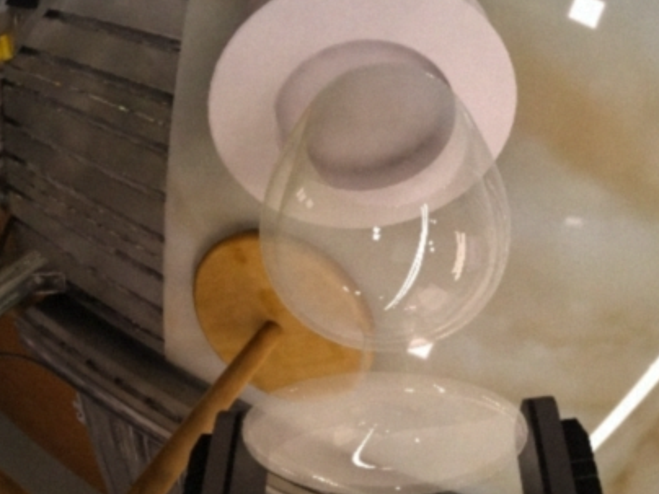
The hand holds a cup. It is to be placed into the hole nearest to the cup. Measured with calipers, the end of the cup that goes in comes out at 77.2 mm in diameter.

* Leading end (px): (386,140)
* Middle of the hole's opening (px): (364,123)
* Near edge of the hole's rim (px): (352,40)
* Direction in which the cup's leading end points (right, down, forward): [-0.04, -0.69, 0.73]
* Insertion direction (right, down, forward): [-0.14, -0.77, 0.62]
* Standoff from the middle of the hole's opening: 9.2 mm
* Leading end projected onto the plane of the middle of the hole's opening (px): (384,128)

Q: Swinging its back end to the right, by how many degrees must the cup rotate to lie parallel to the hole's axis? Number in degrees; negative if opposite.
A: 5

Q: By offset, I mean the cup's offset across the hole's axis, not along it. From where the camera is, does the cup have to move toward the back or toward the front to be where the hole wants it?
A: front

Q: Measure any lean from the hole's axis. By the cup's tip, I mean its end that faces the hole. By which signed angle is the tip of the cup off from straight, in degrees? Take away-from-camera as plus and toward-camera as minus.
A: +8°

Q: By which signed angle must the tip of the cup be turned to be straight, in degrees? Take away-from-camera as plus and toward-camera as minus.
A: -8°
